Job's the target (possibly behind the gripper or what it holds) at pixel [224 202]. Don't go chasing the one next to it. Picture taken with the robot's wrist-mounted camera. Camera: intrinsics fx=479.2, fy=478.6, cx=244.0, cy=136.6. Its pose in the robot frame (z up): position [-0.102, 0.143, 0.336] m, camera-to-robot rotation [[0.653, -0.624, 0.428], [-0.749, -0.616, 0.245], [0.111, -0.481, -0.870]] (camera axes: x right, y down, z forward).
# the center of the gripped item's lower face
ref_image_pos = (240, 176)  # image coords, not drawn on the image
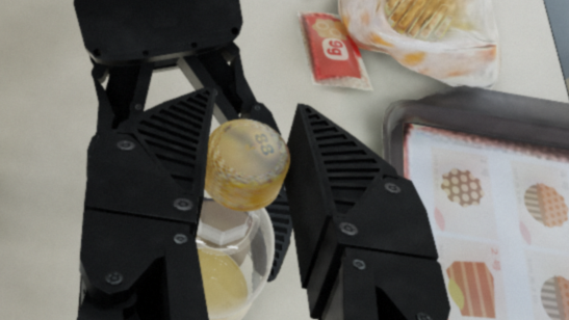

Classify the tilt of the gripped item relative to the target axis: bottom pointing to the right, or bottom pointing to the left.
left
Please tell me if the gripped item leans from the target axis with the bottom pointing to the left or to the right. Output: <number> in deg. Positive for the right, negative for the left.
-3
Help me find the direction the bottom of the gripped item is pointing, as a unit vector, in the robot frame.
[-0.20, -0.06, -0.98]
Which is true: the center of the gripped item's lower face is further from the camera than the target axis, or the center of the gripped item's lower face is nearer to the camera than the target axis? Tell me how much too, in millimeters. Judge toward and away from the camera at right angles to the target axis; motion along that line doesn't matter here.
9.5 mm further
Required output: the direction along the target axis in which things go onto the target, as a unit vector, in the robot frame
[0.00, 0.00, -1.00]
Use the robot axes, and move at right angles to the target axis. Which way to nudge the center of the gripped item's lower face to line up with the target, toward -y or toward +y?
-y
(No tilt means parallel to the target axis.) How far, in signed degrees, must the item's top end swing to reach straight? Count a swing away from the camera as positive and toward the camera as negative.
-12°
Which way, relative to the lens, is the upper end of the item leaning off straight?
Away from the lens
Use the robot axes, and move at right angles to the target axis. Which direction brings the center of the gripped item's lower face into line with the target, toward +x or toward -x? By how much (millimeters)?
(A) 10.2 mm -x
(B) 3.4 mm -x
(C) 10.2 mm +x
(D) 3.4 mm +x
A
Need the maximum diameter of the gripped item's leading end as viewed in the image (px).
82
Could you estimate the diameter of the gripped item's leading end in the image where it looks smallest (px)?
66
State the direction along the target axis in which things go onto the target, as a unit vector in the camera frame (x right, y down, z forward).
[-0.11, 0.48, 0.87]
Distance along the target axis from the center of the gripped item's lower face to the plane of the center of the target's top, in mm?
5.5 mm
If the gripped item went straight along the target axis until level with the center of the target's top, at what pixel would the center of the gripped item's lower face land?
(239, 182)
